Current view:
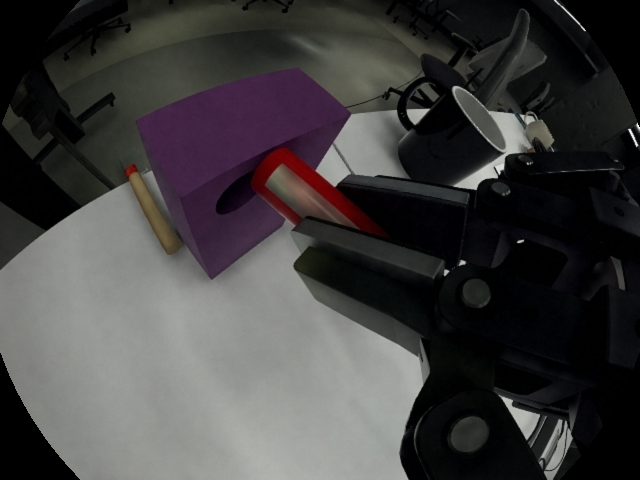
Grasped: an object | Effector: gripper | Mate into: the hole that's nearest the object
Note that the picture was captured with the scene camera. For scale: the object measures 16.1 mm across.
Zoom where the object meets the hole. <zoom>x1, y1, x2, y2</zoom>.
<zoom>200, 50, 390, 240</zoom>
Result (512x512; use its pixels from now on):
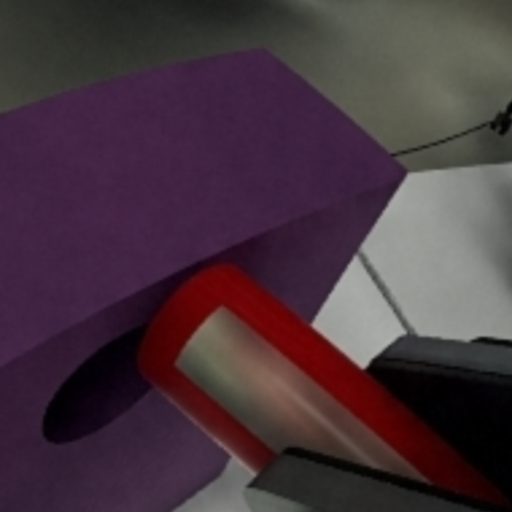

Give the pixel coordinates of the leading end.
(188, 320)

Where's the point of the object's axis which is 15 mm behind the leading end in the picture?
(287, 403)

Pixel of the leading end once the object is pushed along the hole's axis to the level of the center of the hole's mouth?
(181, 312)

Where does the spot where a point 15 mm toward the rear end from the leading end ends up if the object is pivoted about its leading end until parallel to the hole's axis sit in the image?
(274, 418)

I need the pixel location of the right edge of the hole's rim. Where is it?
(181, 326)

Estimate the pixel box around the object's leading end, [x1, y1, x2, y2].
[135, 261, 238, 377]

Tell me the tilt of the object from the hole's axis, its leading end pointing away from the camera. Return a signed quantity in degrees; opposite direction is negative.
3

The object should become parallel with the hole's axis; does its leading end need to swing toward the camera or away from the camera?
toward

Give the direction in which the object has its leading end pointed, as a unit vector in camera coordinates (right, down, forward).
[-0.75, -0.66, 0.06]

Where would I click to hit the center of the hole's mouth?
(114, 384)

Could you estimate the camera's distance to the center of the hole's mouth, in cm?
7.6 cm

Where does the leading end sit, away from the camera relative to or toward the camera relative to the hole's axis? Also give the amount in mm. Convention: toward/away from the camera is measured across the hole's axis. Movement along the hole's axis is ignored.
toward, 3.2 mm

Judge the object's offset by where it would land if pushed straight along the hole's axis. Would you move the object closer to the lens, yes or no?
No

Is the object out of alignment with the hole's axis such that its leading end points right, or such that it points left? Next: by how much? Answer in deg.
left, 8°

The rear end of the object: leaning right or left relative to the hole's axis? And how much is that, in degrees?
right, 8°
